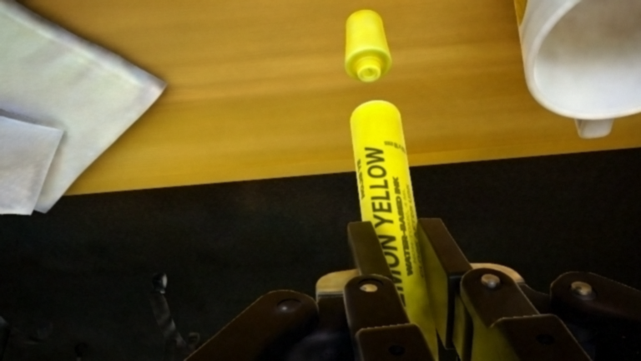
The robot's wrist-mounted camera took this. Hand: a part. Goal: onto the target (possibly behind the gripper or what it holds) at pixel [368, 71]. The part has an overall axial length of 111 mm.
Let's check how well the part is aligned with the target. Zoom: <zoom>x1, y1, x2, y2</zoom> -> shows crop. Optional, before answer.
<zoom>260, 30, 450, 220</zoom>
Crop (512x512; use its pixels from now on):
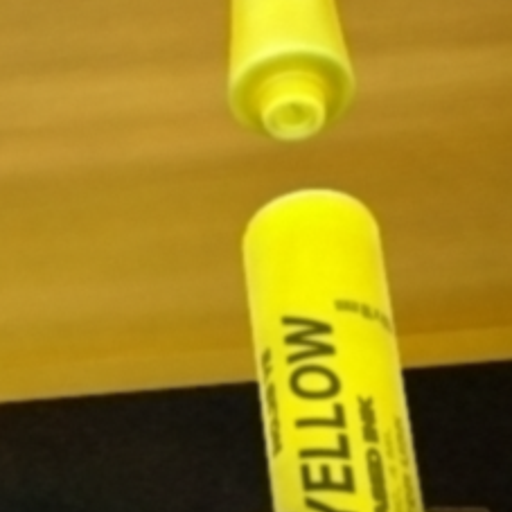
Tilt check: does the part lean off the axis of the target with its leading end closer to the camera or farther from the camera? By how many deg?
0°
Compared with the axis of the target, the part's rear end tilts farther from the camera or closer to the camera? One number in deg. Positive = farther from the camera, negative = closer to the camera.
0
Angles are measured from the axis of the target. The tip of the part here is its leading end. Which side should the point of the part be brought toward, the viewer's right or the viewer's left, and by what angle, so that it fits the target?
The viewer's right, 2°
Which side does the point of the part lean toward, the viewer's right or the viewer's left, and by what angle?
The viewer's left, 2°
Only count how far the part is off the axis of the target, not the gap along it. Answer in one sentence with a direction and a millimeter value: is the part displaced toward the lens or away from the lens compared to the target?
It is displaced 1.7 mm toward the lens.
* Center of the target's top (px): (293, 111)
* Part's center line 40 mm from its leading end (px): (344, 480)
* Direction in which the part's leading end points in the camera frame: [-0.05, -0.81, 0.58]
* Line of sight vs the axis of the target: 45°
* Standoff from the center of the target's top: 24.8 mm
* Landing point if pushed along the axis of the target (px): (295, 103)
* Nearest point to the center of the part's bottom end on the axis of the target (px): (306, 241)
